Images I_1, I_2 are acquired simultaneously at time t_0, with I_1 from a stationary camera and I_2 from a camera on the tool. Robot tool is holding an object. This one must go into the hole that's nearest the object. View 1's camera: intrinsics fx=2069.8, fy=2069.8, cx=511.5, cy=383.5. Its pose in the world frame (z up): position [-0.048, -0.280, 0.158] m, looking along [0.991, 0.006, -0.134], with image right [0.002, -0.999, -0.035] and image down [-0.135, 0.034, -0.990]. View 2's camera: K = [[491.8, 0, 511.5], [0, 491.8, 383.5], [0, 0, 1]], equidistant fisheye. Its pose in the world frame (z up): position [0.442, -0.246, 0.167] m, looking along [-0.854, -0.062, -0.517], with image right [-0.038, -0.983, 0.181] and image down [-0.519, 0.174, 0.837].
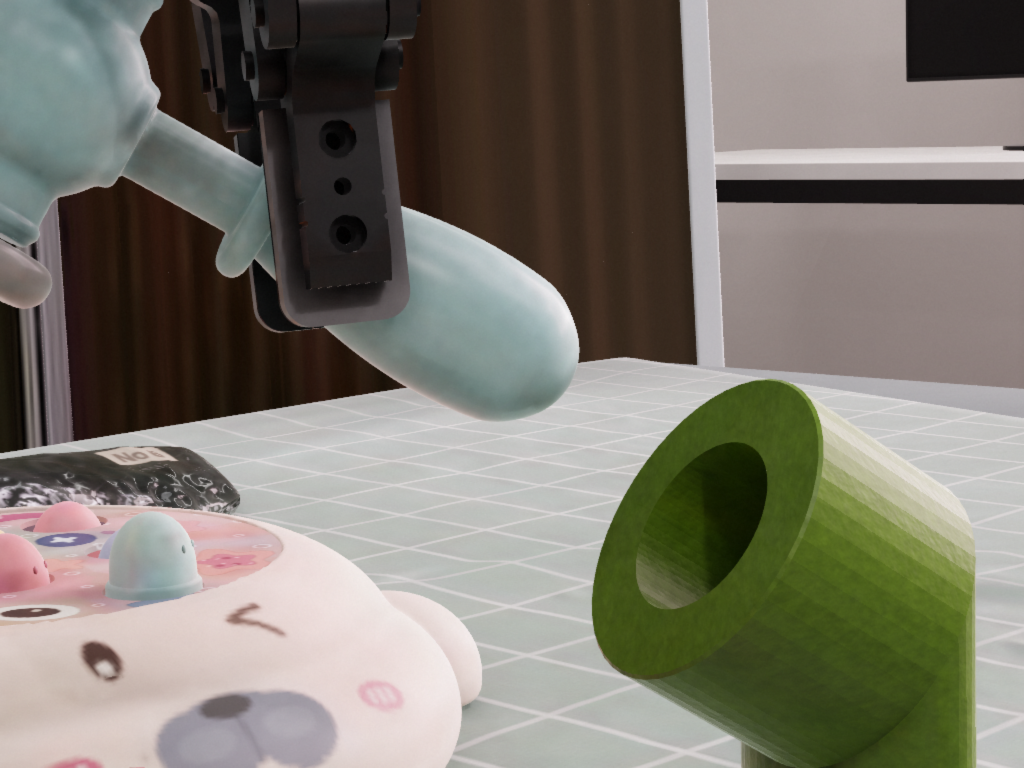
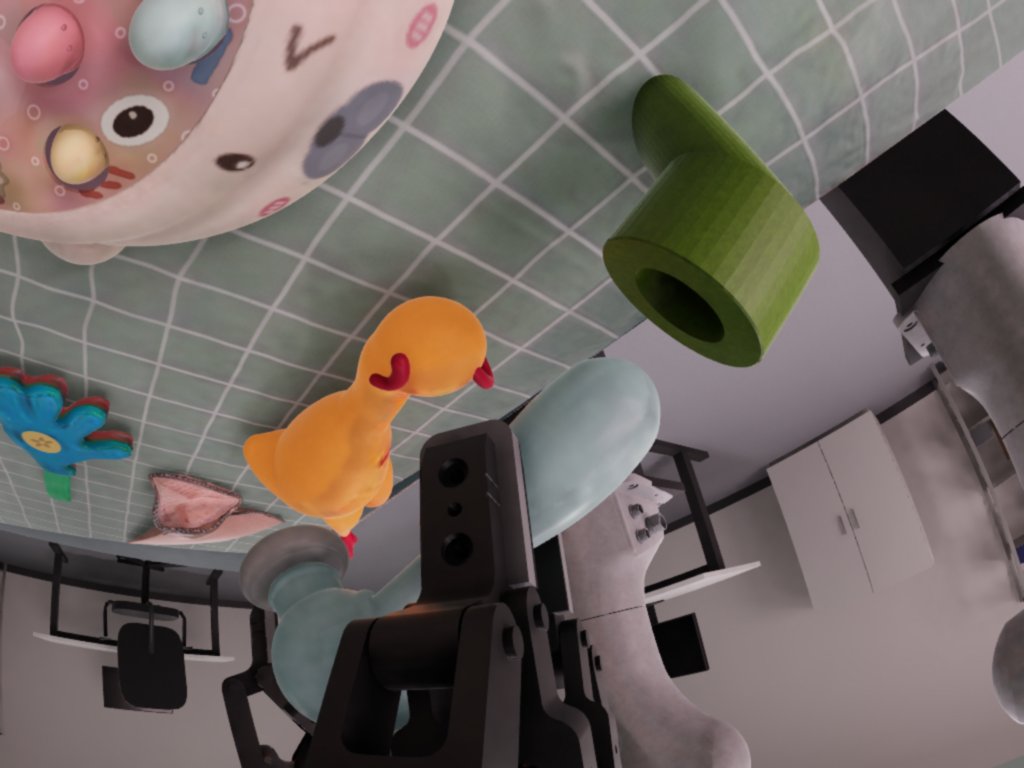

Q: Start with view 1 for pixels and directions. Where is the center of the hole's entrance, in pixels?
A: [700, 524]
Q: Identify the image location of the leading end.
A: [568, 382]
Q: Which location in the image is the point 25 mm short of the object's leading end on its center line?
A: [452, 318]
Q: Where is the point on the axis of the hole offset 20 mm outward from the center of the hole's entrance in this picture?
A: [618, 473]
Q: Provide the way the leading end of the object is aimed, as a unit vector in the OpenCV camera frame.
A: [0.86, 0.47, 0.21]
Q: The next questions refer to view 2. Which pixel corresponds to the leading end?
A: [642, 375]
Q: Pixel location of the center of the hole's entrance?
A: [679, 307]
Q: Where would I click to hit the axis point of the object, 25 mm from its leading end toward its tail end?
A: [577, 440]
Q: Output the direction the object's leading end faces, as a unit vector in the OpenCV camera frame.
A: [0.72, -0.66, 0.19]
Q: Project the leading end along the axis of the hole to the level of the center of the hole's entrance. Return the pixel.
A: [702, 293]
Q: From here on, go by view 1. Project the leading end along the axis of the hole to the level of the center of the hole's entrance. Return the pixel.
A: [685, 456]
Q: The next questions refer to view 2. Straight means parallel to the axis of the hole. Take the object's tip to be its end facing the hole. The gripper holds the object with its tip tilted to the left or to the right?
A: The tip is tilted to the right.
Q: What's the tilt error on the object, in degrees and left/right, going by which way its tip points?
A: 7° right
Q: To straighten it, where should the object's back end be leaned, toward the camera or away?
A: It should be leaned away from the camera.
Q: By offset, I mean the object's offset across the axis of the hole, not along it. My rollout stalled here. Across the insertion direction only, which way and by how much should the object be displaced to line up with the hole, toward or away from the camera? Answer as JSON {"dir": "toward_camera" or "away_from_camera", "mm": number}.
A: {"dir": "away_from_camera", "mm": 19.9}
